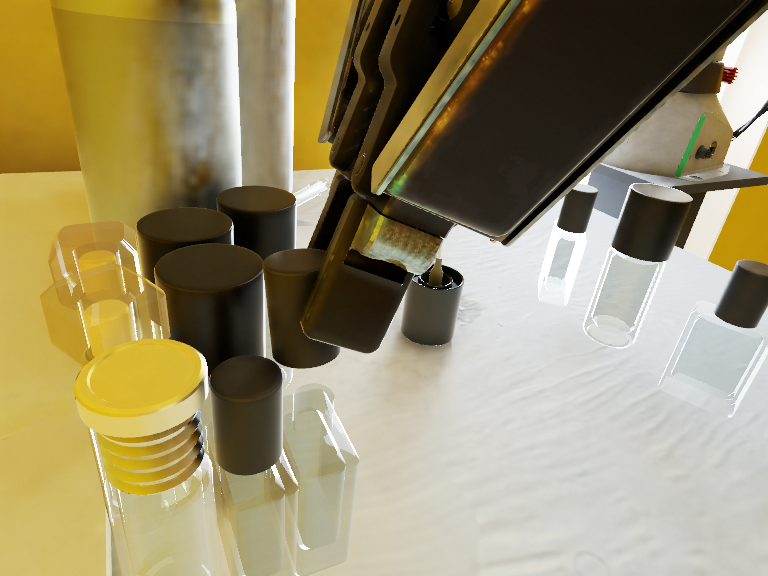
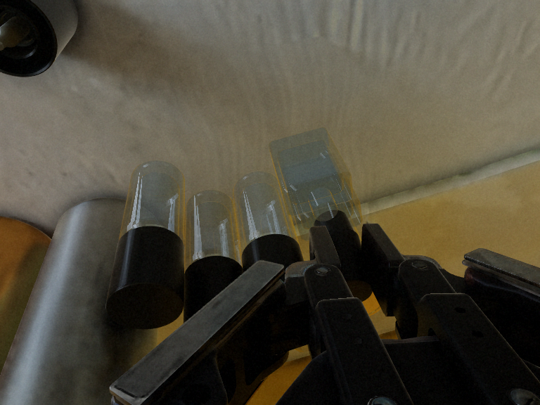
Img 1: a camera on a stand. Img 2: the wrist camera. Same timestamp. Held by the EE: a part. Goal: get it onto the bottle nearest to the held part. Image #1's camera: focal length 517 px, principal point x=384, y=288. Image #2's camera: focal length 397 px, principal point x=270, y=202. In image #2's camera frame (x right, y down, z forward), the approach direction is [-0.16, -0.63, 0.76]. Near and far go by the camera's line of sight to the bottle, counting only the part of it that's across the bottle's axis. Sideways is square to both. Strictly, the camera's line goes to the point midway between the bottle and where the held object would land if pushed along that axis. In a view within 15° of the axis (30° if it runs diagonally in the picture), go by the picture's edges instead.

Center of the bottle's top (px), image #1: x=313, y=396
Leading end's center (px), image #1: x=306, y=350
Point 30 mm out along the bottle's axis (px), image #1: x=317, y=313
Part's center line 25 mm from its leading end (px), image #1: x=300, y=268
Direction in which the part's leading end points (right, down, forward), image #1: [0.01, 0.91, 0.41]
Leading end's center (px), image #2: x=338, y=242
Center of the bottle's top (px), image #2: x=325, y=211
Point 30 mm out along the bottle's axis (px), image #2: x=343, y=256
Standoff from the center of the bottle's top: 18.5 mm
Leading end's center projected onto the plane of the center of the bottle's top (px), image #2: x=327, y=215
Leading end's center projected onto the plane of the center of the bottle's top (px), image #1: x=305, y=400
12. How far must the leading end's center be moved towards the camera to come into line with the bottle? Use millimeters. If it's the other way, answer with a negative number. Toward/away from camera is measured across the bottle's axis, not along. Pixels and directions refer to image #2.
3.0
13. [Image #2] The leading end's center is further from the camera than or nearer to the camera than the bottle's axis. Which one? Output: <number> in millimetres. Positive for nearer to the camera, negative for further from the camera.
-3.0
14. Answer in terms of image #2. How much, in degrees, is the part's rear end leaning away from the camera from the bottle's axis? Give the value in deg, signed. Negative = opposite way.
2.2
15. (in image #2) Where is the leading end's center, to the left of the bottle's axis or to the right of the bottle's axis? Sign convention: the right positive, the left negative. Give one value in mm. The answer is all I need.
0.2
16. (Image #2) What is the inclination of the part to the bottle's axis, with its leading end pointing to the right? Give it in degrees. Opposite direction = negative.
7.6
